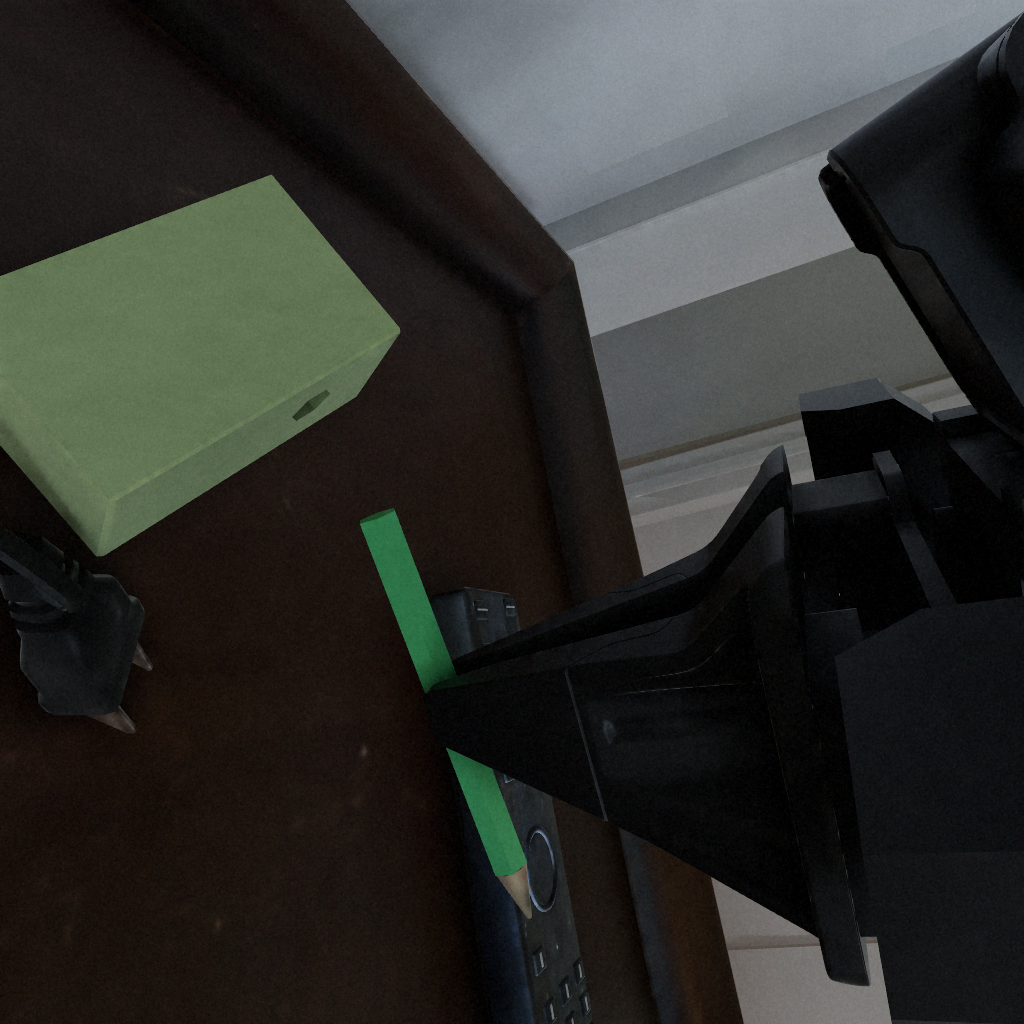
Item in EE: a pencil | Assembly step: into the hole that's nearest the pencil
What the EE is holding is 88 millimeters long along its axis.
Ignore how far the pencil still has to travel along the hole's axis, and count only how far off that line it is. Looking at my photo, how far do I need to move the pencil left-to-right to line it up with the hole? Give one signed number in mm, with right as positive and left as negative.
+3.7 mm

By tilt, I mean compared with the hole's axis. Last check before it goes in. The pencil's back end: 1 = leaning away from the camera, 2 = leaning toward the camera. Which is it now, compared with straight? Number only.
1

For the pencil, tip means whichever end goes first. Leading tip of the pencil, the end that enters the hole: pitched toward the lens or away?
Toward the lens

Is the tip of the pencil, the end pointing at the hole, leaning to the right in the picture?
Yes

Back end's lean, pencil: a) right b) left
b

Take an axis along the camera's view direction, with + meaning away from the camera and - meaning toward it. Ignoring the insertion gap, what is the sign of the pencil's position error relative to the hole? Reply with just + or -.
+
